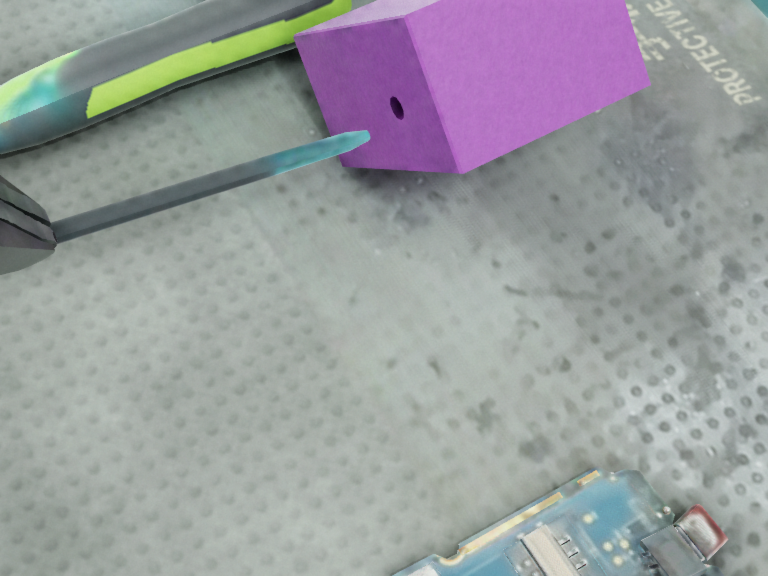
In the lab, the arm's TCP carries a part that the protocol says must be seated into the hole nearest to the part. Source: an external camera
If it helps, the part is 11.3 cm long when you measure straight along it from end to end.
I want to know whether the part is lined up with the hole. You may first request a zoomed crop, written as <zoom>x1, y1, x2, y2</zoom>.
<zoom>220, 0, 500, 280</zoom>
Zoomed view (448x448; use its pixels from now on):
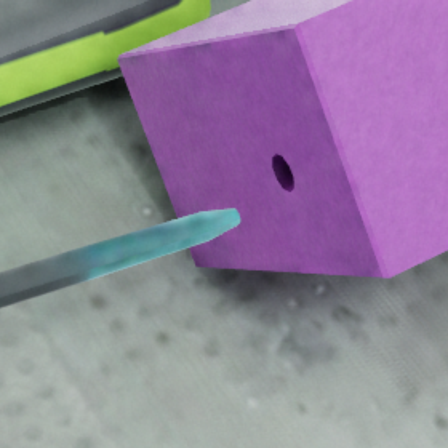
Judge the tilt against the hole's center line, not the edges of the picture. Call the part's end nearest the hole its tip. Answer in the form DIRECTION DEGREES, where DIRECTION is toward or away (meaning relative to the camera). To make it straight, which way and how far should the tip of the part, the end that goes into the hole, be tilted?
toward 2
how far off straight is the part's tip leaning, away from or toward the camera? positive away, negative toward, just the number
+2°
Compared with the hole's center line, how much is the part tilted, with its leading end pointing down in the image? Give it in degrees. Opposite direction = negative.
6
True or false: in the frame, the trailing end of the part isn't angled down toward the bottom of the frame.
True
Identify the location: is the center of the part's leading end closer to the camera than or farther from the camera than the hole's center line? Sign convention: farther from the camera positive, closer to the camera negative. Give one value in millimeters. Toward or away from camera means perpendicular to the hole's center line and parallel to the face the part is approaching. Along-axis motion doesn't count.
-5.5
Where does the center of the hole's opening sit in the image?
x=283, y=173
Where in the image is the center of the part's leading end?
x=236, y=216
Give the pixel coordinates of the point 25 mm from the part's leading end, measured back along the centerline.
x=41, y=277
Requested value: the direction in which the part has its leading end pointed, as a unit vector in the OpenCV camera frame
[0.87, -0.32, 0.38]
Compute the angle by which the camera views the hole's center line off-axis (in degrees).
67°
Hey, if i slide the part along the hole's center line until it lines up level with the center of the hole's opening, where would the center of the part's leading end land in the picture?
x=308, y=184
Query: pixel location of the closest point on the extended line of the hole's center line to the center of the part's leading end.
x=212, y=204
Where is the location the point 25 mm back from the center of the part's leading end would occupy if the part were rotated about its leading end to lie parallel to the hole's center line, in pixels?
x=48, y=301
